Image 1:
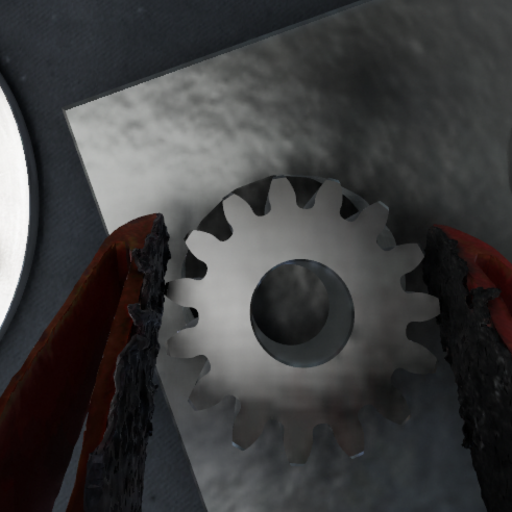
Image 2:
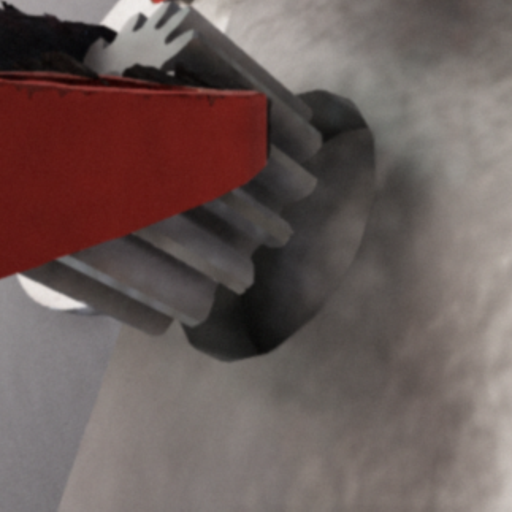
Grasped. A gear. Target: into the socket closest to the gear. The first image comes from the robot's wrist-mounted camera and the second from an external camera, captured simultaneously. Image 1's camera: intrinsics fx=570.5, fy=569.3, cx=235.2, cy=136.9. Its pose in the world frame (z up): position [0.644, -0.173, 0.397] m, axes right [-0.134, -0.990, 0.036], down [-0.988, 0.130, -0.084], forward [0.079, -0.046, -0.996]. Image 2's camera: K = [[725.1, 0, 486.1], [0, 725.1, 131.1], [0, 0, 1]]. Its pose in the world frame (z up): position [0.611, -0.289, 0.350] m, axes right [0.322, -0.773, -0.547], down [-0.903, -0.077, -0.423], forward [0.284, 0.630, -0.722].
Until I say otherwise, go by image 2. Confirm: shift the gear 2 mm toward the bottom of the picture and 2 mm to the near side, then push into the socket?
No. That move goes the wrong way. Tilt the gear's back end 8.9° toward the bottom of the picture and 2.8° to the near side, pivoting on its leading end. Move the gear 2 mm toward the top of the picture and 2 mm to the near side. Then push it straight in.
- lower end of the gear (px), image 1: (289, 303)
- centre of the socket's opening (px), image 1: (293, 286)
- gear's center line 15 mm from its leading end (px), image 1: (296, 308)
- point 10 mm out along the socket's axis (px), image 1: (300, 295)
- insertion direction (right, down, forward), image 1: [-0.04, 0.08, 1.00]
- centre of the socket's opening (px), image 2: (267, 215)
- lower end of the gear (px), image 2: (219, 208)
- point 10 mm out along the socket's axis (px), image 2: (218, 193)
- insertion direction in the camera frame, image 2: [0.55, 0.42, 0.72]
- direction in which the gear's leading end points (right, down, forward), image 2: [0.52, 0.56, 0.65]
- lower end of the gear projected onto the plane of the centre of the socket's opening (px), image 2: (256, 223)
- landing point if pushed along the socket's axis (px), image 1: (285, 296)
